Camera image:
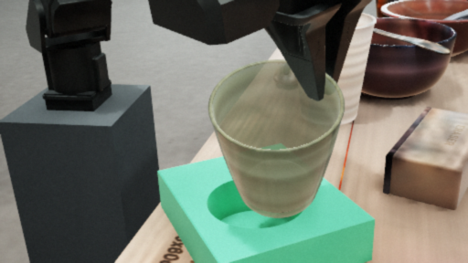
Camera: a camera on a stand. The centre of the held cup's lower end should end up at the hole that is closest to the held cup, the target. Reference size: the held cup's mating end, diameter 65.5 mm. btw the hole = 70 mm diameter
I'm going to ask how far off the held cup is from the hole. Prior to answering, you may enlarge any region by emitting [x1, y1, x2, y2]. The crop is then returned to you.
[140, 13, 390, 263]
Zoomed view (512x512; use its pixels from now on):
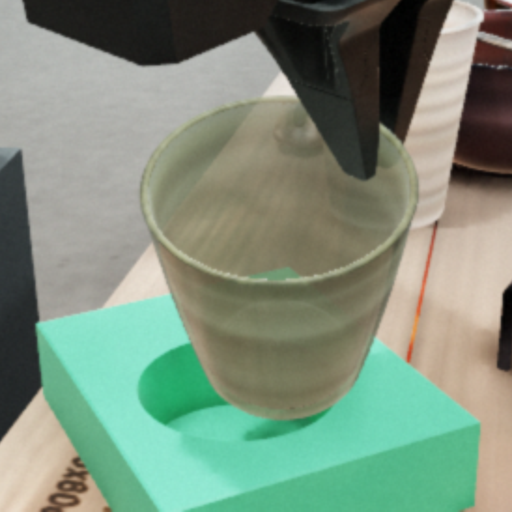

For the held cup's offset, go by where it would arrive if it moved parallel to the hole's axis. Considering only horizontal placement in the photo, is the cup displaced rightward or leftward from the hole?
It's displaced rightward.

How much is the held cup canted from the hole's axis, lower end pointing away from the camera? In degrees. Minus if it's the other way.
22

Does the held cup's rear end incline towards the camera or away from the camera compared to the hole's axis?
Towards

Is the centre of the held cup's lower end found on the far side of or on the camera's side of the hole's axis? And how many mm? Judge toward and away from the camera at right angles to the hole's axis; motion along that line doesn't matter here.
Camera's side, 1.2 mm

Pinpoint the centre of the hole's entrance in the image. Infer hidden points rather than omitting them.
(237, 384)

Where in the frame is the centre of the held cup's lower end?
(282, 357)

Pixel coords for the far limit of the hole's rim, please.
(238, 335)

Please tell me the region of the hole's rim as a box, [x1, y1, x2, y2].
[137, 335, 339, 441]

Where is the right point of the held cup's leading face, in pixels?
(360, 356)

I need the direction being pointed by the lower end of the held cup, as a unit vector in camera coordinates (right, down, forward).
[0.07, 0.70, 0.71]

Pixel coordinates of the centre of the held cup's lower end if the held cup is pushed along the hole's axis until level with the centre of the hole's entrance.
(282, 385)

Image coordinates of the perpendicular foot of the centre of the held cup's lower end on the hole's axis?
(237, 356)
